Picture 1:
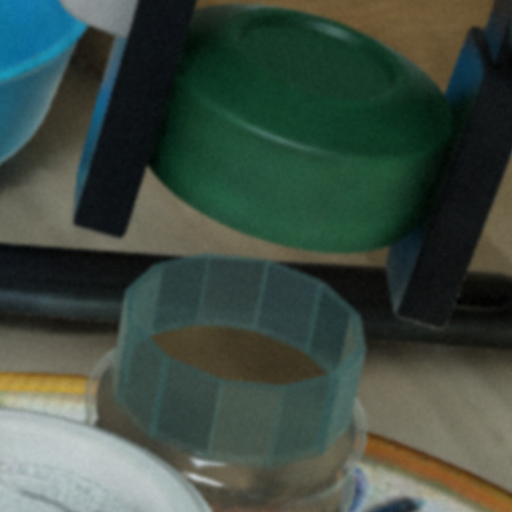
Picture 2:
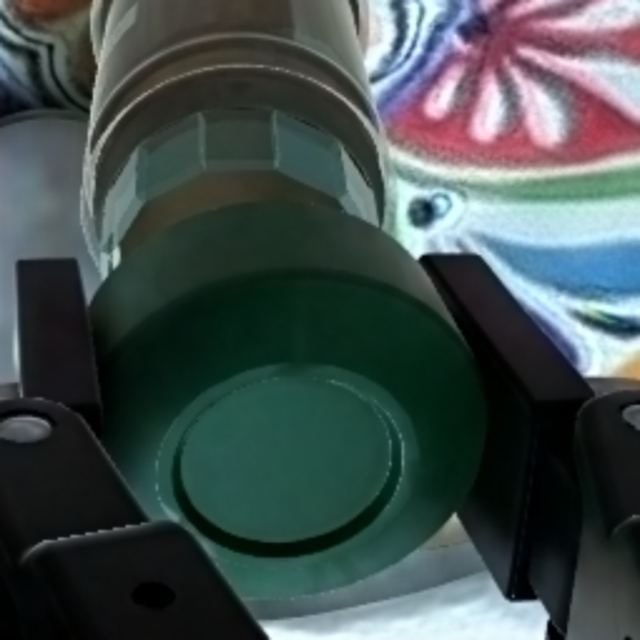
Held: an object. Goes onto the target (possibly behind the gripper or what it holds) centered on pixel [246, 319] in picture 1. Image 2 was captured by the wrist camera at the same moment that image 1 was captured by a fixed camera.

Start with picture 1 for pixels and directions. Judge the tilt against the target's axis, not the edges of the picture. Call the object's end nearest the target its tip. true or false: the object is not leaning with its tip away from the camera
true

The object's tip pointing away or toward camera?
toward

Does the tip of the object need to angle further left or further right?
Further right

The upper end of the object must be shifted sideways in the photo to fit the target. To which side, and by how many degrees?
Left, 6°

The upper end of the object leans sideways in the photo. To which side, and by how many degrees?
Right, 6°

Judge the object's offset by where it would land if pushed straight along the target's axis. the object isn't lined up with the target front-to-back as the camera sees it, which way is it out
back, away from the camera
